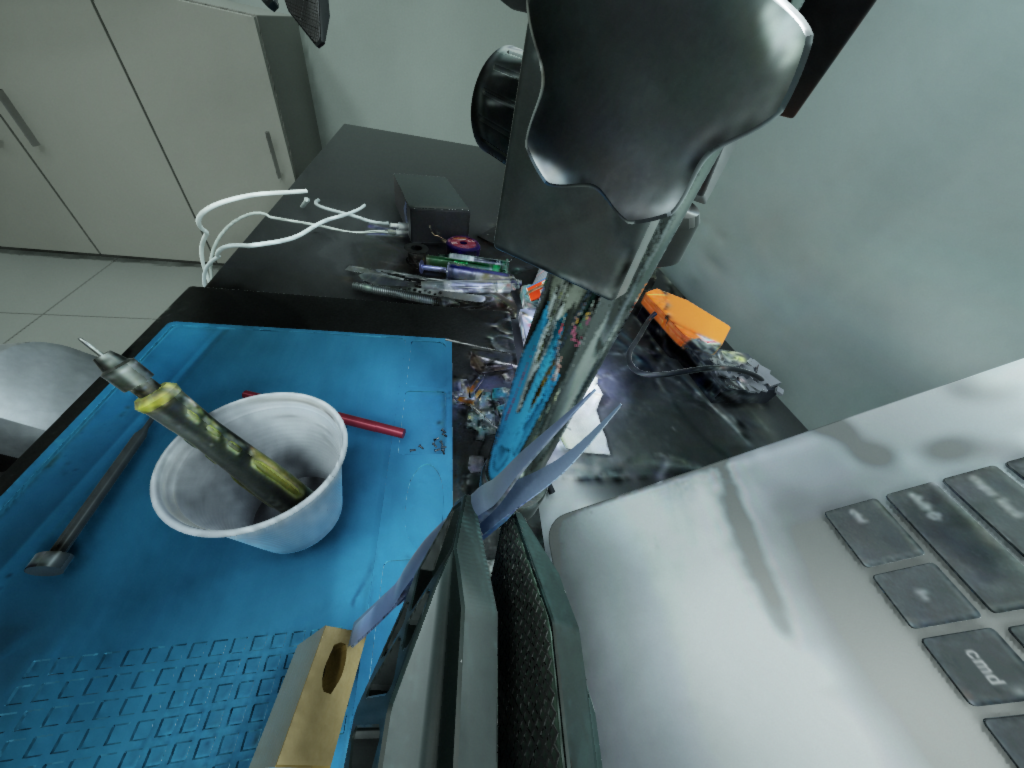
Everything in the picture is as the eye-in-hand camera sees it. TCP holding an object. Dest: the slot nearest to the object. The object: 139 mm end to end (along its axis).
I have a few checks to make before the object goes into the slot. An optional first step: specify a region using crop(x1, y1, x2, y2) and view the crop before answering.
crop(240, 530, 440, 730)
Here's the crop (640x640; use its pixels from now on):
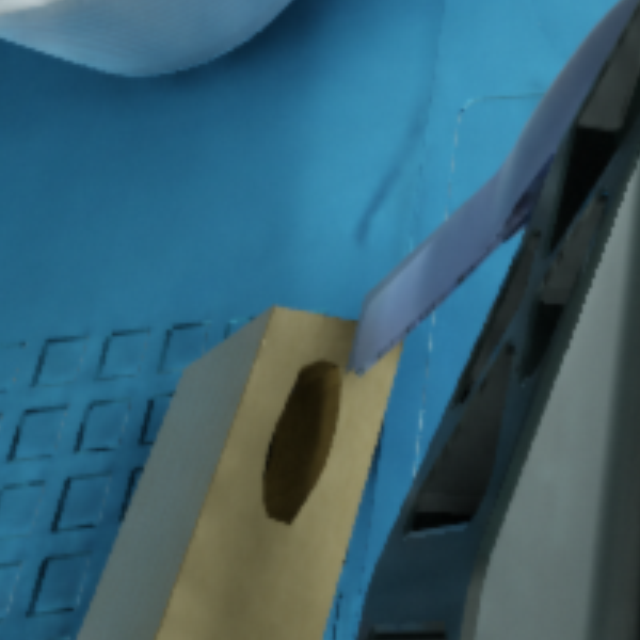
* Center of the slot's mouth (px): (303, 438)
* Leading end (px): (360, 334)
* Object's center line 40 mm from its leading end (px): (504, 204)
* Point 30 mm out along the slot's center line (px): (406, 386)
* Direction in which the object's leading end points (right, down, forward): [-0.59, 0.67, 0.45]
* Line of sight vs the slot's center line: 18 deg
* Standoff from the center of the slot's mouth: 1.7 mm
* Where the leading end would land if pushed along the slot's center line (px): (355, 337)
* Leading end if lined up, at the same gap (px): (308, 435)

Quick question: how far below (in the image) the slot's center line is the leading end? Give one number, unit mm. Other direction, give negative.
-6.7

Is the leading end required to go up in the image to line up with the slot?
No

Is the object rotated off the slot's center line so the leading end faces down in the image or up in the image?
Down

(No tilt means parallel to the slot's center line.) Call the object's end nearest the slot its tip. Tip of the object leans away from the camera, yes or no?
No

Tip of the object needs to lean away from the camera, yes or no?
Yes

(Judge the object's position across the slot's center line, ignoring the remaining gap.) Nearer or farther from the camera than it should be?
farther

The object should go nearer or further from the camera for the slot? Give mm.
Nearer, 7.3 mm.
